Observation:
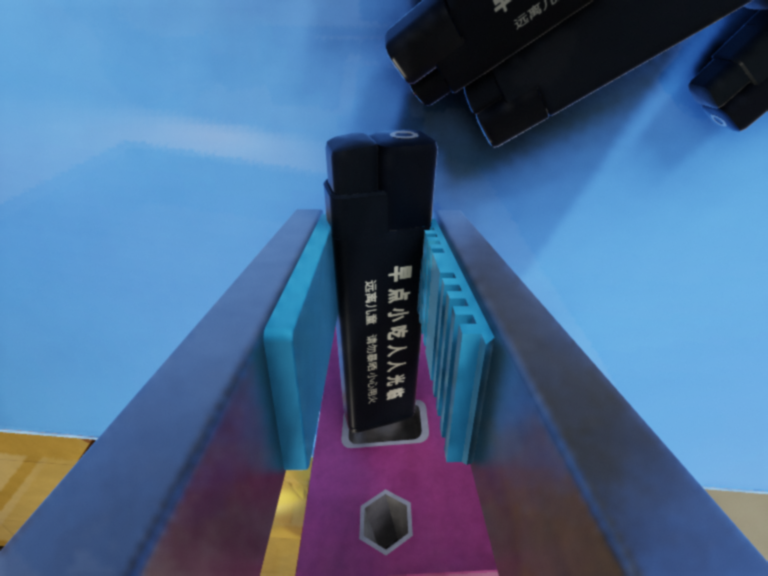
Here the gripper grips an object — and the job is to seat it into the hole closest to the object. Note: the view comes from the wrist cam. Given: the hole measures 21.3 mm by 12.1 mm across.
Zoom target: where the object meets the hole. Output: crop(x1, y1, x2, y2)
crop(220, 200, 510, 490)
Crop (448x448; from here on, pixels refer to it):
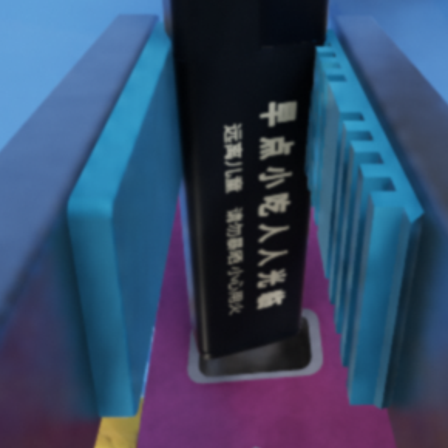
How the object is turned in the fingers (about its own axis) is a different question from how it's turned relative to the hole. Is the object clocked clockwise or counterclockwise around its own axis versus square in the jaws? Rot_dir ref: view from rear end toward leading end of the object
counterclockwise
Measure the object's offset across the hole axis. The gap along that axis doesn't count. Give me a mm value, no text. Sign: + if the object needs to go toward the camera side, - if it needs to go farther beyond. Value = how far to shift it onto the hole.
3.0
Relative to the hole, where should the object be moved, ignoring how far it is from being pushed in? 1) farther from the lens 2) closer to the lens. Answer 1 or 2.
2
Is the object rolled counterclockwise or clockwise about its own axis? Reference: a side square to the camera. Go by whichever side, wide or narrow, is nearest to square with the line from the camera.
counterclockwise
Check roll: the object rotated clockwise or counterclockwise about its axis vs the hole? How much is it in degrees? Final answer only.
counterclockwise, 16°
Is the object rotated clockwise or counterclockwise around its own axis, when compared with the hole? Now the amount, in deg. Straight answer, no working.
counterclockwise, 16°
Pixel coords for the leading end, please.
(245, 327)
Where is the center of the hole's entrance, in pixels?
(254, 344)
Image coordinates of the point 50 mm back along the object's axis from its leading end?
(244, 110)
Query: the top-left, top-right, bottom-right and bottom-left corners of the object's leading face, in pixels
(188, 317), (285, 293), (304, 338), (200, 365)
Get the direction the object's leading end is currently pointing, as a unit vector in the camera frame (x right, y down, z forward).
[-0.01, 0.81, 0.58]
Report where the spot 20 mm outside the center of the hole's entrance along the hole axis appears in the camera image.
(239, 276)
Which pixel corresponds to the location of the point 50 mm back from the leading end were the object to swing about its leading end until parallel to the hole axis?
(197, 117)
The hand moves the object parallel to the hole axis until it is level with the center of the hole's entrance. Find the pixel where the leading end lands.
(246, 332)
